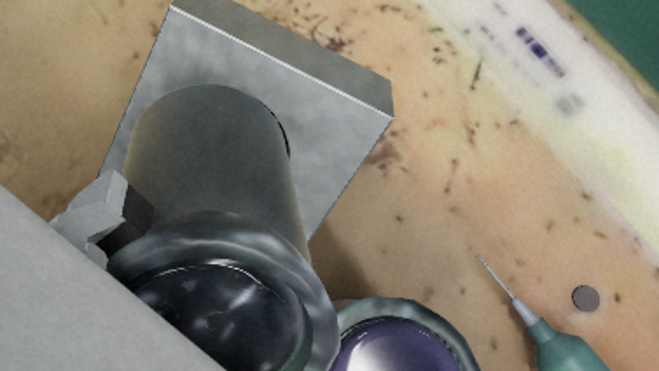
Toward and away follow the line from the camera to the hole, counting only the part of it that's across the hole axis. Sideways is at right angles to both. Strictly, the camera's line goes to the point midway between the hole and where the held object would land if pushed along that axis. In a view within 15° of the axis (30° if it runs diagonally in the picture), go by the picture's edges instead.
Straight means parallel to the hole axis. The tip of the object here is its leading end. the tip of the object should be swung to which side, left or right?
right
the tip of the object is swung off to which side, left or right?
left
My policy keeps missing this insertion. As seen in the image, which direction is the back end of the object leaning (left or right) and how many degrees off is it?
Right, 12 degrees
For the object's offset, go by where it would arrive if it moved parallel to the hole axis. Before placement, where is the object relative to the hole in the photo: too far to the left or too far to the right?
It's too far to the left.
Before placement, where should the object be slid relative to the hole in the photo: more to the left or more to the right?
It should be slid more to the right.
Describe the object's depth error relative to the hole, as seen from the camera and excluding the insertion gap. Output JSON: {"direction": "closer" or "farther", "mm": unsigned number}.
{"direction": "closer", "mm": 9}
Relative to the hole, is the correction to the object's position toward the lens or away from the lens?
Away from the lens
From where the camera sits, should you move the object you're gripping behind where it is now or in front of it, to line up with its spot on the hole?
Behind
